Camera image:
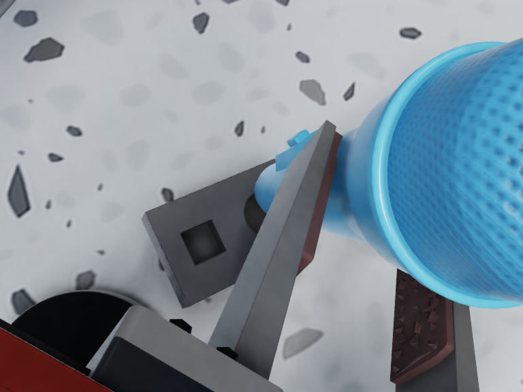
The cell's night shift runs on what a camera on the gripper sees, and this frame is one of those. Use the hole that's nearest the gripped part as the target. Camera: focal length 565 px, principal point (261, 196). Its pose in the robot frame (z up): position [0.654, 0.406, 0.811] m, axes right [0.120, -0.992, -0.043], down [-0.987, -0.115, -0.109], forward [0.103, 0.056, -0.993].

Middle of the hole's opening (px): (267, 213)
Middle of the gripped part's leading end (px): (274, 191)
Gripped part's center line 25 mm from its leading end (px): (285, 190)
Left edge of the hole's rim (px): (243, 211)
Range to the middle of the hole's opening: 30.8 cm
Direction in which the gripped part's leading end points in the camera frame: [-0.19, 0.01, 0.98]
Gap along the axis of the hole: 5 mm
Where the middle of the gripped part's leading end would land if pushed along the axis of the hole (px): (271, 193)
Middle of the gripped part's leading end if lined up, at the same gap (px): (269, 211)
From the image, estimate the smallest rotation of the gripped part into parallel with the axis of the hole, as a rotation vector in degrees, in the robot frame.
[5, 13, 4]
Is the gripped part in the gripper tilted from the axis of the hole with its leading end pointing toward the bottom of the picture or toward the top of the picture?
Up
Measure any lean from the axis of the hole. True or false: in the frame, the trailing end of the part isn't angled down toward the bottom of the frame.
False
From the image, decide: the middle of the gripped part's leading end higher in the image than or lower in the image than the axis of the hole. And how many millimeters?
11 mm higher
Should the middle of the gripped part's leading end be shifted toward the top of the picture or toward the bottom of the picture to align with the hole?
Down
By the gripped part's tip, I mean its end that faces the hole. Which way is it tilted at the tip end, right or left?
right
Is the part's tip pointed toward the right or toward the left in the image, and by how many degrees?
Toward the right, 6°
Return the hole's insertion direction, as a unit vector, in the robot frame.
[-0.17, 0.32, -0.93]
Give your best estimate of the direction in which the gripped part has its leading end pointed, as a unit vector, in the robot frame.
[0.07, 0.24, -0.97]
